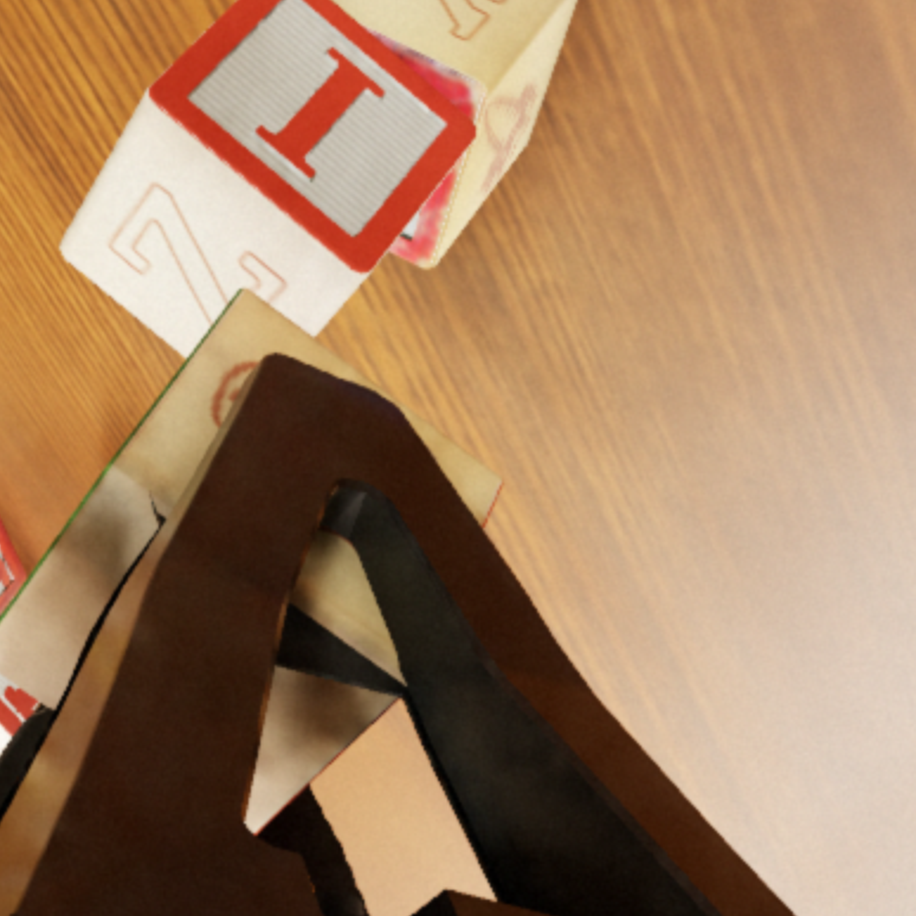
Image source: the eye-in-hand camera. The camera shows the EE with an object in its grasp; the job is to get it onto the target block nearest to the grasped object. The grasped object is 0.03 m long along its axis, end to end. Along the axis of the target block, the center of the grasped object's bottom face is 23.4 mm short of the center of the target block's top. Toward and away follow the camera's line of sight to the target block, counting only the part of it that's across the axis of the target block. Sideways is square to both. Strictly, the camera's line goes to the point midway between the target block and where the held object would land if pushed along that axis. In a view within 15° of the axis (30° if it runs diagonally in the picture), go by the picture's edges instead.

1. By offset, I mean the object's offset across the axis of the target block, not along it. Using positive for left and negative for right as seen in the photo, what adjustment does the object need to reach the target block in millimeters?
+21.5 mm

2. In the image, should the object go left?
Yes

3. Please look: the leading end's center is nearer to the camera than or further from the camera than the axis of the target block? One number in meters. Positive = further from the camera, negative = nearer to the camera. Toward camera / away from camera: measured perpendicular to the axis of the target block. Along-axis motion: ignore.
-0.0135

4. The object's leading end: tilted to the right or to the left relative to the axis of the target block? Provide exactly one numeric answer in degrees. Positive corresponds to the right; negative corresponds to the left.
-3

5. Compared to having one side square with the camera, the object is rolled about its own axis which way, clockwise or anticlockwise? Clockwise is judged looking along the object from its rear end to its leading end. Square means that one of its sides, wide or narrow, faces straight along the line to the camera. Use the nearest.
clockwise

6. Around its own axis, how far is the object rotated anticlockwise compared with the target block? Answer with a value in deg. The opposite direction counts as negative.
2

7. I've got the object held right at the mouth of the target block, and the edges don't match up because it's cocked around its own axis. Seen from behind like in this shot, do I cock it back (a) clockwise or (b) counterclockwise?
a

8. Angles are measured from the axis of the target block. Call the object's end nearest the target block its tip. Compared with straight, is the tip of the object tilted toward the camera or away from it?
The tip is tilted 14° away from the camera.

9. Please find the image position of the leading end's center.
(299,472)

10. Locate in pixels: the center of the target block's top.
(199,264)

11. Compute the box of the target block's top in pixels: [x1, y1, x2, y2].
[52, 92, 364, 413]

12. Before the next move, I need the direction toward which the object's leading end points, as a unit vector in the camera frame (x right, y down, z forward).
[0.33, -0.59, 0.74]

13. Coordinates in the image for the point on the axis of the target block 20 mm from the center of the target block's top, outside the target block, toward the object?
(100,376)

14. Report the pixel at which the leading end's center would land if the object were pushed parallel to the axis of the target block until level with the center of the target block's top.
(405,328)

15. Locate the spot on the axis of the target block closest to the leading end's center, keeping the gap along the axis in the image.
(82,396)
